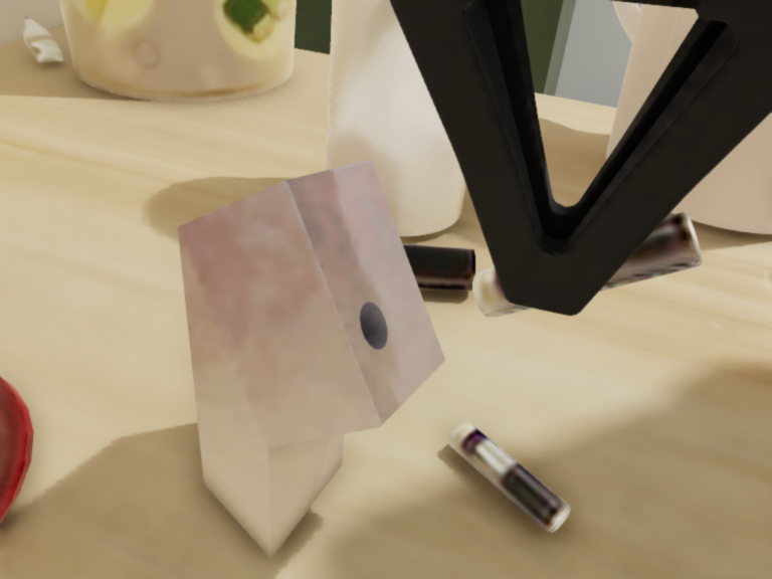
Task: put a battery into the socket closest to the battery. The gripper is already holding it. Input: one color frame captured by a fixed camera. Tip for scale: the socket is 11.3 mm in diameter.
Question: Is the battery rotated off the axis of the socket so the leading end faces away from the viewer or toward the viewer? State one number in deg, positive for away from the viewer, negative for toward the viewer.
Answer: 0.1

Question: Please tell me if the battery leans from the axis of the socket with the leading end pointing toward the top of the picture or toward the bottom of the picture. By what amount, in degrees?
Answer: 0.1° up

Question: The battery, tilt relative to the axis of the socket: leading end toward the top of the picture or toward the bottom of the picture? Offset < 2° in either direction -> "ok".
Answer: ok
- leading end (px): (478, 297)
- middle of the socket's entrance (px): (374, 325)
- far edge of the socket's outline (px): (386, 322)
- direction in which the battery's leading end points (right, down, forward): [-0.83, 0.25, 0.49]
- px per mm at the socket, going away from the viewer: 2.2
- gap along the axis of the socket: 26.8 mm
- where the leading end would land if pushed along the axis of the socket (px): (375, 325)
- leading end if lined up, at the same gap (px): (477, 297)
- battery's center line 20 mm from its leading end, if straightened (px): (568, 272)
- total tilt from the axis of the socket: 0.2°
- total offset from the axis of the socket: 0.8 mm
